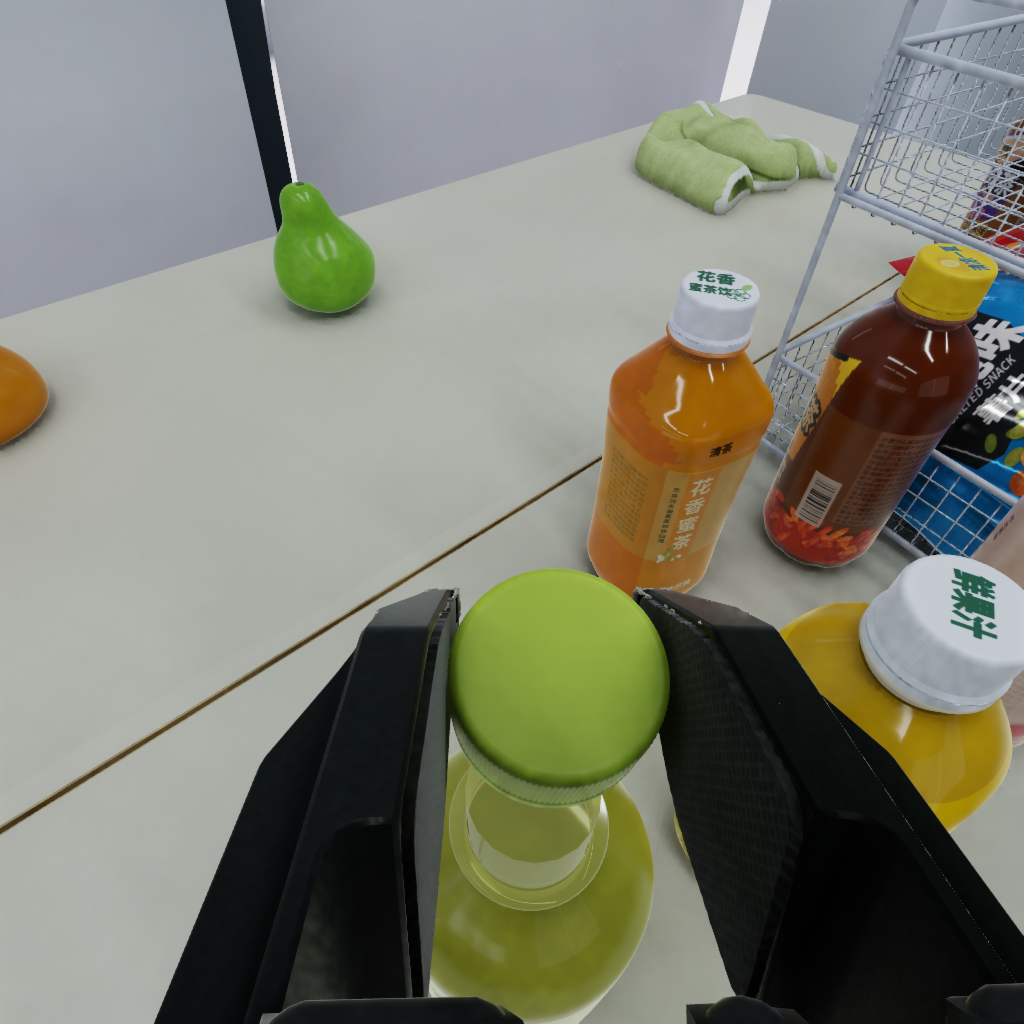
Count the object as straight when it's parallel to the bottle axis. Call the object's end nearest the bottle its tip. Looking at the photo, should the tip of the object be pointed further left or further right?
It should be pointed further right.

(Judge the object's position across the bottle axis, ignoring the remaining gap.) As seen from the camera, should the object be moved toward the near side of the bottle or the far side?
near

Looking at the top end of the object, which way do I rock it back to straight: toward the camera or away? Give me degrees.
Away from the camera, 11°

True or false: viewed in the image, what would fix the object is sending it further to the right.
False
